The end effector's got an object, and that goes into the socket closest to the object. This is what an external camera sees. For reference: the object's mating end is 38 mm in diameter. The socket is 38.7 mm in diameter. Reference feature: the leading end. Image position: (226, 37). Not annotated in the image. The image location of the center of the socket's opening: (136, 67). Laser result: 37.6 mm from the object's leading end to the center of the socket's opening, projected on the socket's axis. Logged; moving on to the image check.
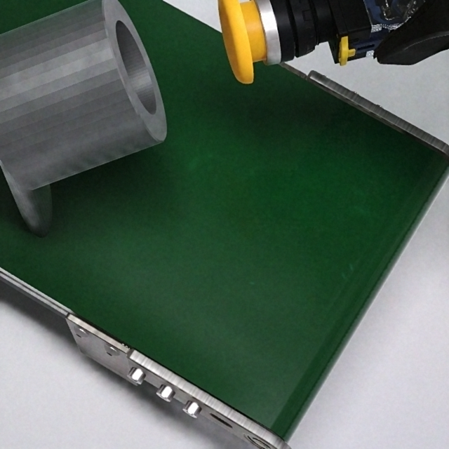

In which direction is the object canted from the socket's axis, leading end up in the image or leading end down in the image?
Up
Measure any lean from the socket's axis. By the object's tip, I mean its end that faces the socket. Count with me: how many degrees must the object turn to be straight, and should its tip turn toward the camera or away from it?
13.8 degrees, away from the camera.
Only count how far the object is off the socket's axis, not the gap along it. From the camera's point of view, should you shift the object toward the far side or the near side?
The far side
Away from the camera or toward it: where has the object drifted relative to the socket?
Toward it
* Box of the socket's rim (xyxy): [115, 20, 156, 114]
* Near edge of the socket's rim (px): (126, 71)
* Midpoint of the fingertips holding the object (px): (368, 8)
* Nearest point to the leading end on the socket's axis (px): (226, 33)
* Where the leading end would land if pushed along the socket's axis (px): (135, 71)
